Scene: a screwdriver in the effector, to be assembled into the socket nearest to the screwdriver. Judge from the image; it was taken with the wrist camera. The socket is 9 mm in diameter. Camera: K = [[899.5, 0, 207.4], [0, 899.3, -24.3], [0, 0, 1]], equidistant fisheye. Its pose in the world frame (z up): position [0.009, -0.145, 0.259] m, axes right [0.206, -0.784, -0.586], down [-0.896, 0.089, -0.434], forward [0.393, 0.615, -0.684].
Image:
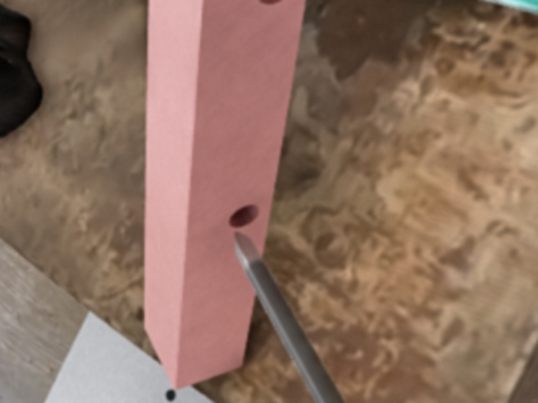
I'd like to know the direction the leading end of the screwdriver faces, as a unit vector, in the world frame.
[0.64, 0.74, -0.21]

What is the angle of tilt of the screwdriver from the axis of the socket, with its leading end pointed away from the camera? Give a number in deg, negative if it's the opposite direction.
13

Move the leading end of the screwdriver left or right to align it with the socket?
Right

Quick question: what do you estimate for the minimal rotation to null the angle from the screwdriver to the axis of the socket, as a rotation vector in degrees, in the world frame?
[9, -9, -4]

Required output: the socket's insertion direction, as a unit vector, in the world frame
[0.71, 0.71, 0.00]

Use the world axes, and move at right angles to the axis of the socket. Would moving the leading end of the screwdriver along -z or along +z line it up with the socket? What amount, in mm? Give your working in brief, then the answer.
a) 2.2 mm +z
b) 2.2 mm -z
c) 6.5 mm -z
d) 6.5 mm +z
Move right ≈ 4.1 mm, along [0.66, -0.66, -0.37]
Move farther from the camera ≈ 5.4 mm, along [-0.26, 0.26, -0.93]
z: 4.1 × -0.37 + 5.4 × -0.93 = -6.5 mm
So: c

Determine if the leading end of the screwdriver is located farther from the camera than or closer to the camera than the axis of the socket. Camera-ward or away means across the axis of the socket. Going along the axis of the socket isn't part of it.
Closer

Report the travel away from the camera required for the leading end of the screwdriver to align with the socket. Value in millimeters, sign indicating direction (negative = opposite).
5.4

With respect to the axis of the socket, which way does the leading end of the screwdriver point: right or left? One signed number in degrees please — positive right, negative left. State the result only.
1
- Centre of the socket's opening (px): [244, 216]
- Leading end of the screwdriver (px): [235, 232]
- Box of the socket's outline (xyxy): [228, 204, 259, 227]
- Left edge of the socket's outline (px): [229, 225]
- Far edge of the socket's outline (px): [248, 224]
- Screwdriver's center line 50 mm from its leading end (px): [316, 377]
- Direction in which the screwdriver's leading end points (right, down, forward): [-0.32, -0.42, 0.85]
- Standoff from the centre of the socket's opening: 6.2 mm
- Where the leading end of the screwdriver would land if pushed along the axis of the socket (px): [225, 214]
